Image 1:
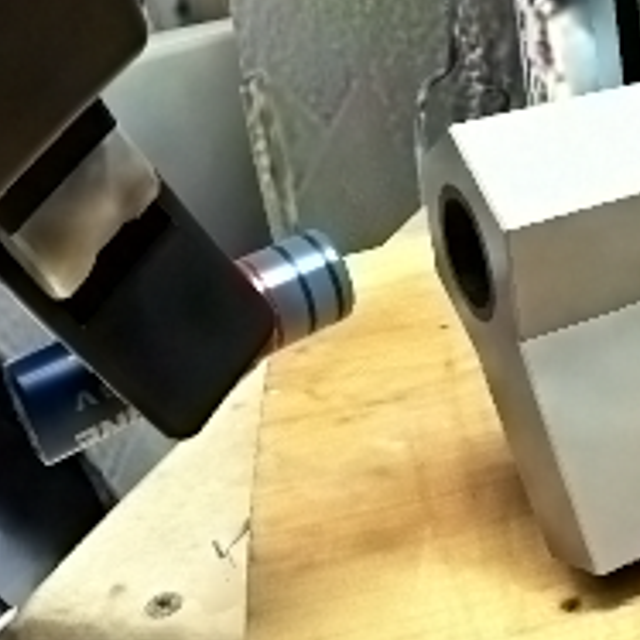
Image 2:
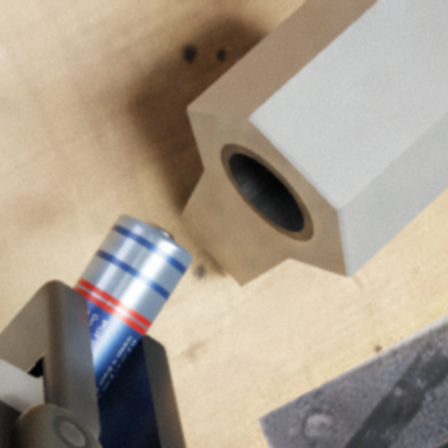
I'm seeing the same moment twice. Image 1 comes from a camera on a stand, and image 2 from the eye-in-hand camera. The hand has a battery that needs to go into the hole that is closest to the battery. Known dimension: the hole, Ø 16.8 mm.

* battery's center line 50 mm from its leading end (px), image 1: (25, 414)

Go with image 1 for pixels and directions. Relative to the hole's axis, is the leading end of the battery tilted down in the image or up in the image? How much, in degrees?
up, 7°
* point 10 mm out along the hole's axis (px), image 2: (221, 233)
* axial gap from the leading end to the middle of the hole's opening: 17.7 mm
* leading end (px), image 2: (161, 229)
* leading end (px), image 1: (336, 270)
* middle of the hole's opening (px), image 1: (465, 253)
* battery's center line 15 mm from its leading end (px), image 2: (110, 308)
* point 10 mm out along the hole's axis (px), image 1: (400, 272)

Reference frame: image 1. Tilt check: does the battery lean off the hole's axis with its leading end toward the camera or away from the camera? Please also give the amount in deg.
away, 16°

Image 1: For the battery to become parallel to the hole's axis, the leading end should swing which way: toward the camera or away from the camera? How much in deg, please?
toward, 16°
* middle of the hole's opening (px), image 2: (266, 193)
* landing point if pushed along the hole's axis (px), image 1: (446, 238)

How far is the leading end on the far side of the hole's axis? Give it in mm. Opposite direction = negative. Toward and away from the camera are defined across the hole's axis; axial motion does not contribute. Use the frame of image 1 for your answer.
+7.1

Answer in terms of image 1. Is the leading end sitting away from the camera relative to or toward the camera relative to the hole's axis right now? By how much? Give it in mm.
away, 7.1 mm
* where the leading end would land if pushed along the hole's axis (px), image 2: (241, 156)

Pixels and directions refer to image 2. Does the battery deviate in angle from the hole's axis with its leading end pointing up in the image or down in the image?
up

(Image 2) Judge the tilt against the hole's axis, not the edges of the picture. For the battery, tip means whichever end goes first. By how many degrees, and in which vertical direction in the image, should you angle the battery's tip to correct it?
15° down
